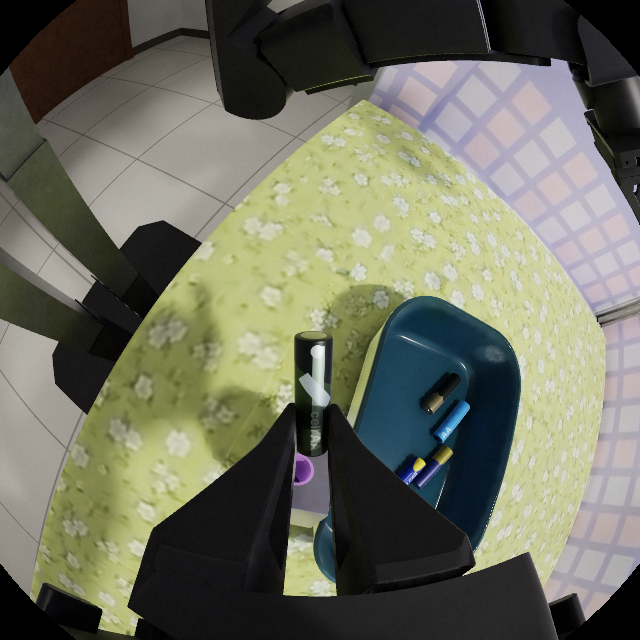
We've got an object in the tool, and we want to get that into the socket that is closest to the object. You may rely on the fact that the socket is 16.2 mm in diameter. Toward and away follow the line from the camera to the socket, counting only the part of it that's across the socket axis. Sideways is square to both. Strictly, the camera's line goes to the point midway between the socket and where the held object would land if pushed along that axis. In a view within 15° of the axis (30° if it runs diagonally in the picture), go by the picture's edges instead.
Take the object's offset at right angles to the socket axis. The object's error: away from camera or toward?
Toward the camera.

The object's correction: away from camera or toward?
Away from the camera.

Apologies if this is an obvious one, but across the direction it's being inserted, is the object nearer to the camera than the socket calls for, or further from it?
nearer

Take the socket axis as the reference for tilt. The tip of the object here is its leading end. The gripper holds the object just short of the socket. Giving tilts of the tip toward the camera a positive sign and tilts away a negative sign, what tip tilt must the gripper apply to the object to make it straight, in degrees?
-18.1°

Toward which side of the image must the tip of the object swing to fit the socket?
Left

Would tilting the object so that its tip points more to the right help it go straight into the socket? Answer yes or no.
no
